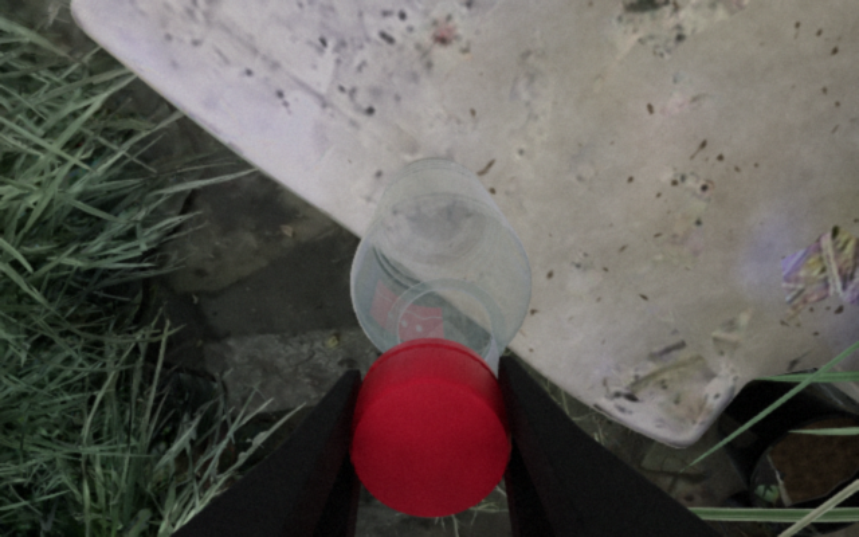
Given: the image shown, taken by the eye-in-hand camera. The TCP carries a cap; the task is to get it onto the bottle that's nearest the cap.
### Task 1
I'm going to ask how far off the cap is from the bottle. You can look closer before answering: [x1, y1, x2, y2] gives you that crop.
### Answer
[280, 260, 520, 500]
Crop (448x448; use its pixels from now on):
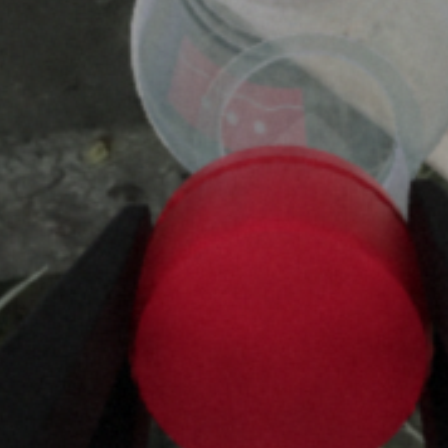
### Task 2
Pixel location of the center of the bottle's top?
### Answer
(314, 197)
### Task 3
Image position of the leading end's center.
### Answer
(281, 267)
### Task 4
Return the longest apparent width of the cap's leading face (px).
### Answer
268
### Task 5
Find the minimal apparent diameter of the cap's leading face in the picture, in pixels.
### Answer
237
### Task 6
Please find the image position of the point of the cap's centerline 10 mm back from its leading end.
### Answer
(280, 316)
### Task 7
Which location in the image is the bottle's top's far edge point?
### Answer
(317, 282)
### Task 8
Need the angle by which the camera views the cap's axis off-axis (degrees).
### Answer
31
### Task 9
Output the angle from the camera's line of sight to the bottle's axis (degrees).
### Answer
29
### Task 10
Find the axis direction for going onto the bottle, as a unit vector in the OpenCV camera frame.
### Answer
[-0.01, -0.31, 0.95]
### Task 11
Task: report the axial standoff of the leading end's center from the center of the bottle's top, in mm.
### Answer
10.2
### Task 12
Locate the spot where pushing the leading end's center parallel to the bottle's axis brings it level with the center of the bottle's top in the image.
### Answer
(280, 223)
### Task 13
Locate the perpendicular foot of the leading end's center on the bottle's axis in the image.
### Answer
(317, 239)
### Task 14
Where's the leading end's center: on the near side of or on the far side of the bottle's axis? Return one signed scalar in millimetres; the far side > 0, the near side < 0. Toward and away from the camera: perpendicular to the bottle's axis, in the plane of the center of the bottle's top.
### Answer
3.5
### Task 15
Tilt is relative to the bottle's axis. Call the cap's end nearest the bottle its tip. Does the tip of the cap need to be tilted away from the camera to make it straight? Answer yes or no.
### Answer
no
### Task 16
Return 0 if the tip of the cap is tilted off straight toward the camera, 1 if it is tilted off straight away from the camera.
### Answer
1
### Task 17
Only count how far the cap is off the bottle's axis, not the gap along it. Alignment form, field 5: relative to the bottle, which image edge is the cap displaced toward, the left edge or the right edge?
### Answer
Left edge
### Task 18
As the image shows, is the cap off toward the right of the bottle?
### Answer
No
